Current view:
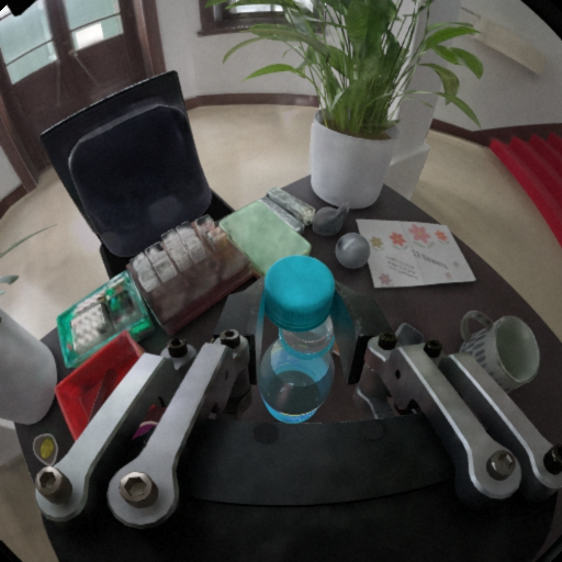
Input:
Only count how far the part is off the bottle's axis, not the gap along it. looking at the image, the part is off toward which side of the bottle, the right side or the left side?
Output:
the left side
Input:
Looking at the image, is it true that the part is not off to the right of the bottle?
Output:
Yes
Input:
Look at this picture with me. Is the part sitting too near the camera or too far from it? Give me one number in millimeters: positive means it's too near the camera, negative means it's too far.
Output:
-5.8 mm
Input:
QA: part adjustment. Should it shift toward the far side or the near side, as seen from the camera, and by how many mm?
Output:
Near side, 5.8 mm
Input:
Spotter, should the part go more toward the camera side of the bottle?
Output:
Yes
